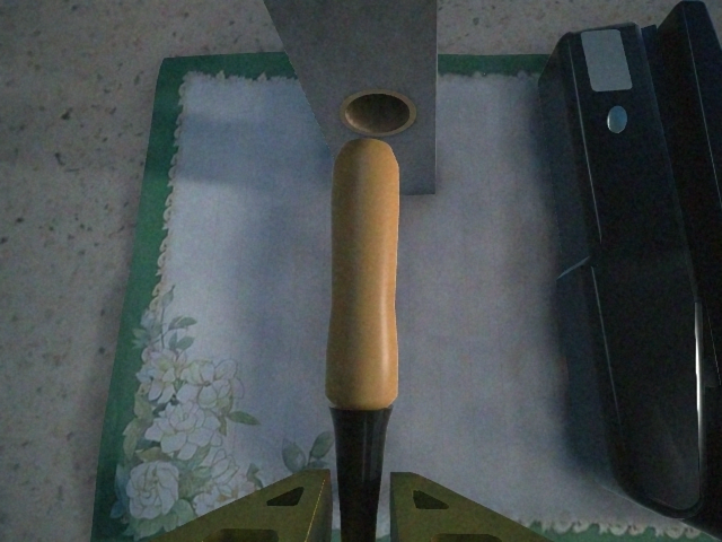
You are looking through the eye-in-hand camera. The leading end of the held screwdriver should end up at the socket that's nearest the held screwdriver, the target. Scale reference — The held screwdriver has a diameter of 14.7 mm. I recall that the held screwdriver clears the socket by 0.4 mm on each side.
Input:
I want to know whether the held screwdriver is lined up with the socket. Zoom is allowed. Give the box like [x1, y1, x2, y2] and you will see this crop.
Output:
[180, 0, 590, 410]
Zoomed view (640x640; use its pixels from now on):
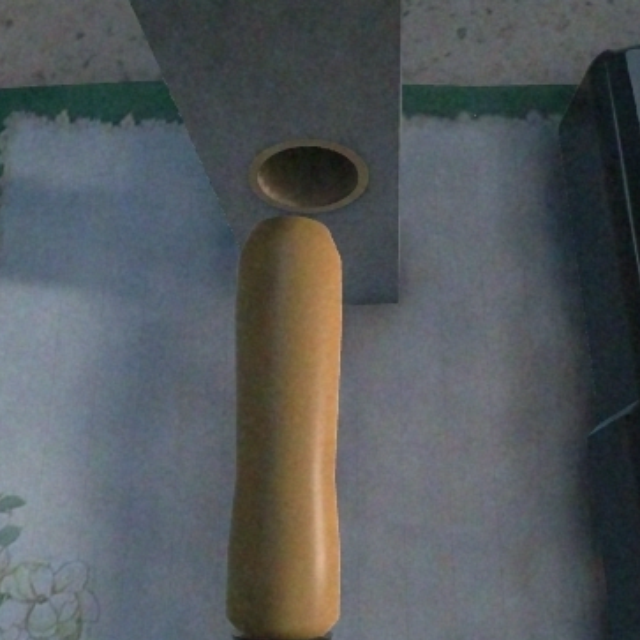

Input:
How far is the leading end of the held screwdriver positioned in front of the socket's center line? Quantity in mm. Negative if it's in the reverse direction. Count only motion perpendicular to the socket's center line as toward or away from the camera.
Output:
+6

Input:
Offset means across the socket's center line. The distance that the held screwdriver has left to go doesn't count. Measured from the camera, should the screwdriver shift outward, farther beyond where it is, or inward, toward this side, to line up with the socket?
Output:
Outward

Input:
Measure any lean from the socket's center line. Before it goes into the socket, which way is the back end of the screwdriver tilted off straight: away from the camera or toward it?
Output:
The back end is tilted 5° away from the camera.

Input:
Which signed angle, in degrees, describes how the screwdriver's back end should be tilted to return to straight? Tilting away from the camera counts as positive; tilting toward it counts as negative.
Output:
-5°
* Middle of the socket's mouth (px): [308, 179]
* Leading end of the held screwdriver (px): [289, 227]
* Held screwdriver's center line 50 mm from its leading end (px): [282, 592]
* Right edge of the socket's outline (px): [358, 180]
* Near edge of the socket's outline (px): [309, 146]
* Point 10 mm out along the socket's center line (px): [306, 237]
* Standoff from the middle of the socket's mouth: 12 mm
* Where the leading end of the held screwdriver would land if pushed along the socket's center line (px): [292, 152]
